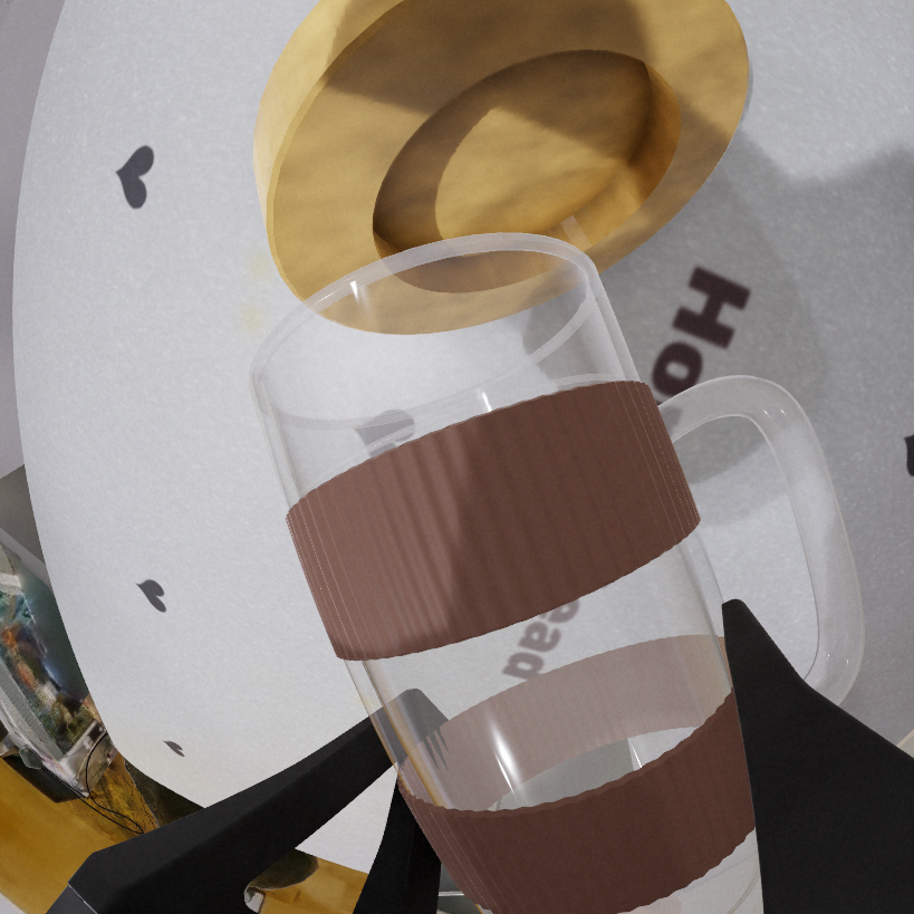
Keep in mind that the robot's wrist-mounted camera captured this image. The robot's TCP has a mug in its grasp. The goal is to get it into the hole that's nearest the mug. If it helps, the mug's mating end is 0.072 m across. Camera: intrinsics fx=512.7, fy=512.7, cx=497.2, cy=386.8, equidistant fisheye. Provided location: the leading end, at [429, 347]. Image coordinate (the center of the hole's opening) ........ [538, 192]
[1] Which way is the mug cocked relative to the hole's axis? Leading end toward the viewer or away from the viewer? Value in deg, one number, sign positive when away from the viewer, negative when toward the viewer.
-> -1

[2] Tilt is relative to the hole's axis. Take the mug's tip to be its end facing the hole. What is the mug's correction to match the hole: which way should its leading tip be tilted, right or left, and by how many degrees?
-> Left, 3 degrees

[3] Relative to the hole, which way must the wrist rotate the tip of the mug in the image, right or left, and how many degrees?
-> Left, 3 degrees
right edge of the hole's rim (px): [680, 131]
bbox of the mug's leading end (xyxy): [247, 229, 595, 421]
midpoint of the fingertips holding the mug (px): [568, 678]
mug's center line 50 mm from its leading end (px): [520, 591]
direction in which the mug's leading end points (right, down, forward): [-0.35, -0.89, 0.28]
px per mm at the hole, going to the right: 4.6
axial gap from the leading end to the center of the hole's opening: 21.4 mm
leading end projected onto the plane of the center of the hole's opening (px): [395, 265]
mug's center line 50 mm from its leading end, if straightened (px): [533, 587]
